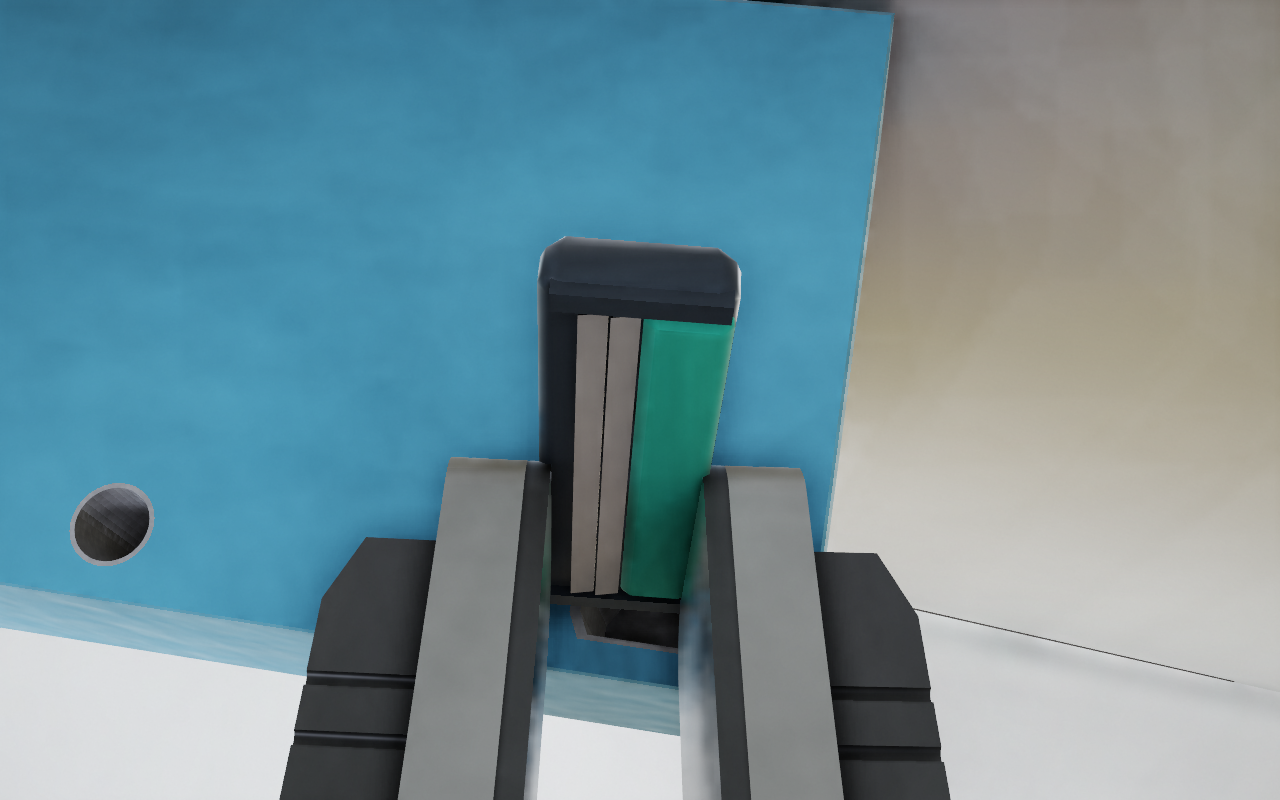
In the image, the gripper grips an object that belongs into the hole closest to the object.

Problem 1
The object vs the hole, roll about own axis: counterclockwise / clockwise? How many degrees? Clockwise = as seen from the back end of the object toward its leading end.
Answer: 7° counterclockwise

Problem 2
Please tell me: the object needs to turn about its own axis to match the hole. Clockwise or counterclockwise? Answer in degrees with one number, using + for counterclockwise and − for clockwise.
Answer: -7

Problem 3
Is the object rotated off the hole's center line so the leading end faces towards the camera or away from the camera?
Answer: towards

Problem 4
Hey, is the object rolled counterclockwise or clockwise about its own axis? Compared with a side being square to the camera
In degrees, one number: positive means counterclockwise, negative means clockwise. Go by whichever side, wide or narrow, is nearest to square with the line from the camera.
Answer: 0

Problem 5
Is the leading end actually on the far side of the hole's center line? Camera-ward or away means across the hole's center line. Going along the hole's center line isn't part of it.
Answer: yes

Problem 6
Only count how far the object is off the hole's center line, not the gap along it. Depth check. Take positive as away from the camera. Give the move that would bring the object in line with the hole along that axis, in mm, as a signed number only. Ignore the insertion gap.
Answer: -1.6

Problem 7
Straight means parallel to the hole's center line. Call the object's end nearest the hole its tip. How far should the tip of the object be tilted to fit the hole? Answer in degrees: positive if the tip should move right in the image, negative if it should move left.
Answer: +11°

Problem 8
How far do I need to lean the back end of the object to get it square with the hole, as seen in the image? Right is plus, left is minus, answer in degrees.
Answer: -11°

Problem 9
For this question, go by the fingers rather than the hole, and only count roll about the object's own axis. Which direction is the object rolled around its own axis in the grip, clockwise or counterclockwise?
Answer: clockwise

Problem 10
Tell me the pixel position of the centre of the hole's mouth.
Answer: (663, 605)

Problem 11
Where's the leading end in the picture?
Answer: (615, 582)

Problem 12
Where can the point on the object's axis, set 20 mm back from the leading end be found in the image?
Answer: (626, 444)

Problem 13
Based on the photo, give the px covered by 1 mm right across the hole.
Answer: 12.6

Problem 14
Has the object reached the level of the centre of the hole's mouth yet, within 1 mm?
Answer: no

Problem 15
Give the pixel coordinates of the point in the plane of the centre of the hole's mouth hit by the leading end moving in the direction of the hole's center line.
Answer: (621, 599)

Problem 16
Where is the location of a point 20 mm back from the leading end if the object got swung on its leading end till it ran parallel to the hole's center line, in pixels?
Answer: (582, 498)

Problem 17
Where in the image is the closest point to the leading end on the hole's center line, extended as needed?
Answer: (658, 588)
